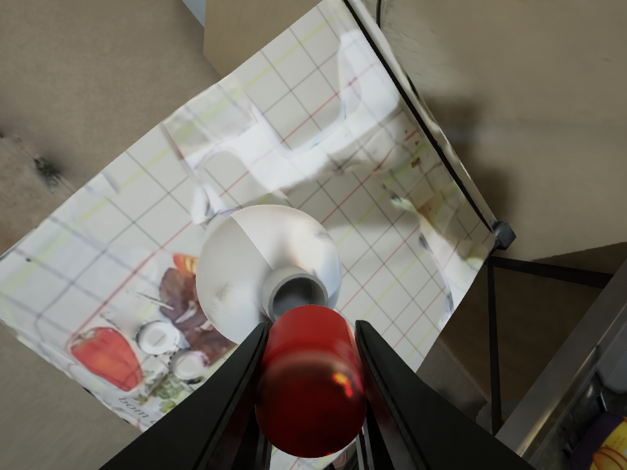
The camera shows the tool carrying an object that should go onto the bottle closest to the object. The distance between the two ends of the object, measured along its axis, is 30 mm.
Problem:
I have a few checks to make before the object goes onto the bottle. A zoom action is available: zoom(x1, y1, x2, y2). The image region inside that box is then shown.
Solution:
zoom(180, 210, 420, 450)
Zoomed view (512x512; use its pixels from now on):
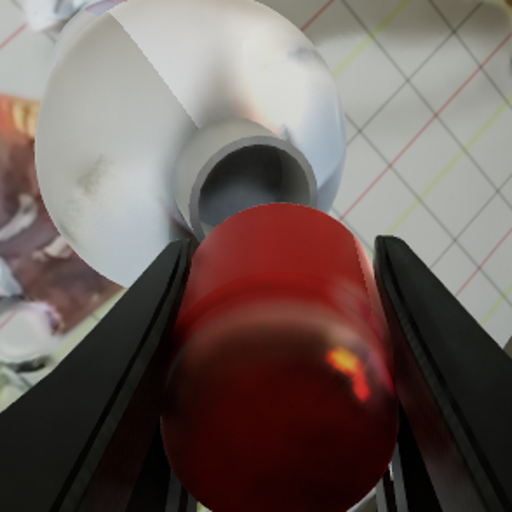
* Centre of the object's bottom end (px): [280, 287]
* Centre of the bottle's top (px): [255, 201]
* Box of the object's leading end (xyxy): [188, 199, 373, 371]
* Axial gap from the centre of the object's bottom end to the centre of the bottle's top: 11.7 mm
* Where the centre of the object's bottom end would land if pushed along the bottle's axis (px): [257, 257]
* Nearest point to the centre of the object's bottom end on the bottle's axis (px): [279, 225]
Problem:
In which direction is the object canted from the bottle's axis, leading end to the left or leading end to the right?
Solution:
Right
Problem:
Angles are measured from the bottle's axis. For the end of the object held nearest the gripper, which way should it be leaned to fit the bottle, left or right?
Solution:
right
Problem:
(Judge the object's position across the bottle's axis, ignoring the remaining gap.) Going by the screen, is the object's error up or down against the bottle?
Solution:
The error is down on the screen.
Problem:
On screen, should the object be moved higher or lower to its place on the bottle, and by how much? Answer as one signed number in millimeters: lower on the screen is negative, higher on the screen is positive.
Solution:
+9.7 mm
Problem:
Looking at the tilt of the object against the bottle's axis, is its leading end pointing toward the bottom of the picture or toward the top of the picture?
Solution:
Up
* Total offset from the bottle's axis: 9.7 mm
